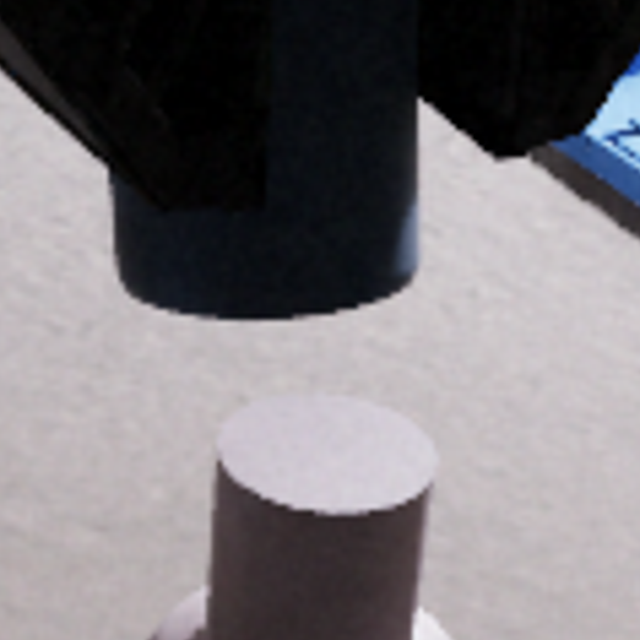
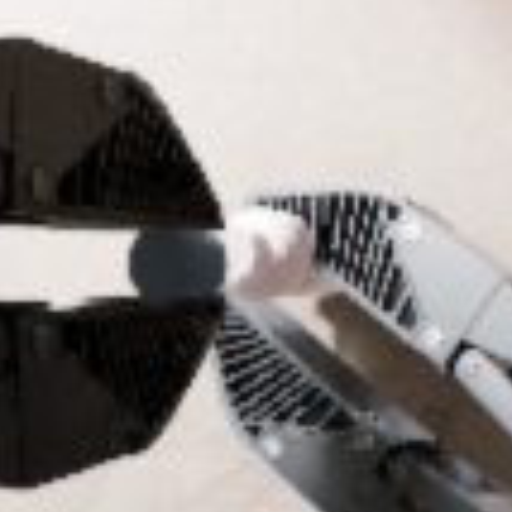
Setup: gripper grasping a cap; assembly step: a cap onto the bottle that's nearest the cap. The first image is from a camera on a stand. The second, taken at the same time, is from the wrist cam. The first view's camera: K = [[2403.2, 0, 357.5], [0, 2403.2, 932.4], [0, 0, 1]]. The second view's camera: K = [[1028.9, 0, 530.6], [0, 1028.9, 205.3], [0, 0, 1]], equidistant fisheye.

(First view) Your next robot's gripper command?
Tilt the cap's back end 7° to the right and 13° toward the viewer, pivoting on its leading end. Move the cap 4 mm to the right and 2 mm toward the viewer. Then guide it straight on.
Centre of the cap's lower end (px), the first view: [269, 283]
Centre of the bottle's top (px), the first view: [327, 450]
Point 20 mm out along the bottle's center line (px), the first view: [362, 75]
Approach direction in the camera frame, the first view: [-0.09, 0.73, 0.68]
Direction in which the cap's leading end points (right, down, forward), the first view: [0.03, 0.86, 0.50]
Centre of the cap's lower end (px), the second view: [200, 264]
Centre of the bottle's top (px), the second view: [229, 253]
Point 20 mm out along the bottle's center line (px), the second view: [191, 252]
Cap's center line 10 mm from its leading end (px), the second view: [169, 263]
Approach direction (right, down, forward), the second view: [0.09, 0.05, 0.99]
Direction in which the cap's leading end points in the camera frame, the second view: [0.33, 0.05, 0.94]
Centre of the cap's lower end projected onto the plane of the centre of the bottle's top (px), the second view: [216, 264]
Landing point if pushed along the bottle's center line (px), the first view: [259, 427]
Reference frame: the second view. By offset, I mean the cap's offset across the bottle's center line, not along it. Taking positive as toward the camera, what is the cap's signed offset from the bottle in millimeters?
-3 mm
